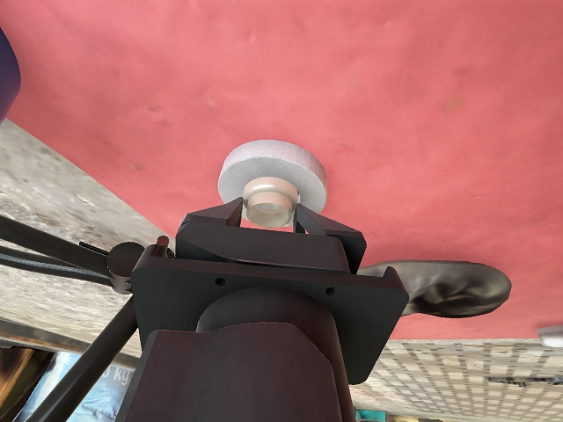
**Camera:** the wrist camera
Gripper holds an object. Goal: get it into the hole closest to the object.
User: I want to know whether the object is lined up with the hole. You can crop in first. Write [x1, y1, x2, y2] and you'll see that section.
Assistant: [210, 120, 320, 230]
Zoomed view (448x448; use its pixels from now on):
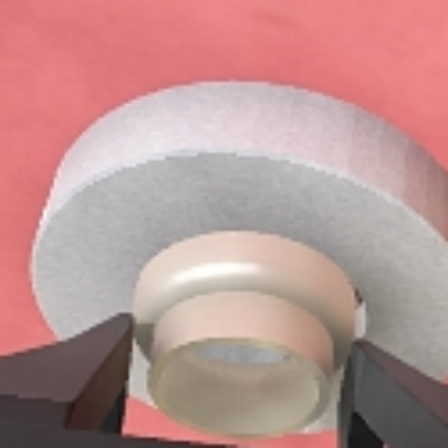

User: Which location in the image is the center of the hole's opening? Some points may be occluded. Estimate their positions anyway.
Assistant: (250, 313)

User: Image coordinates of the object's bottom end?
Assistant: (246, 305)

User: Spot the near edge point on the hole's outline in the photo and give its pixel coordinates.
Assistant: (263, 236)

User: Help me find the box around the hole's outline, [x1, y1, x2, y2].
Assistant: [135, 233, 366, 381]

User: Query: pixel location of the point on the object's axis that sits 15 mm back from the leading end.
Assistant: (240, 376)

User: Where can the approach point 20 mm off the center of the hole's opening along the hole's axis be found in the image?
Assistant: (234, 401)

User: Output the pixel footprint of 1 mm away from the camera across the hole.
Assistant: 3.3

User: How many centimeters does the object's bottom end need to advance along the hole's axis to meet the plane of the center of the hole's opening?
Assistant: 0.9 cm

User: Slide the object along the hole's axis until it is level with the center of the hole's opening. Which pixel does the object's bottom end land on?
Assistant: (252, 267)

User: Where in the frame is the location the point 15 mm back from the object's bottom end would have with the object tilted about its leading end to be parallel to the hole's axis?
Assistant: (233, 375)

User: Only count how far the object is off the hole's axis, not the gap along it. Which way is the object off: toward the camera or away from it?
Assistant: Toward the camera, 13 mm.

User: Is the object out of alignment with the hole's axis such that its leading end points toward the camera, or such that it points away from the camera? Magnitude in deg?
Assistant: 0 degrees

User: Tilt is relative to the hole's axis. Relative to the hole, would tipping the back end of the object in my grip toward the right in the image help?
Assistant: No

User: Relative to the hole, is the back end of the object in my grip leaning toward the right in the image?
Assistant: Yes

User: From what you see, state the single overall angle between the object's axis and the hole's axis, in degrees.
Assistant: 4 degrees
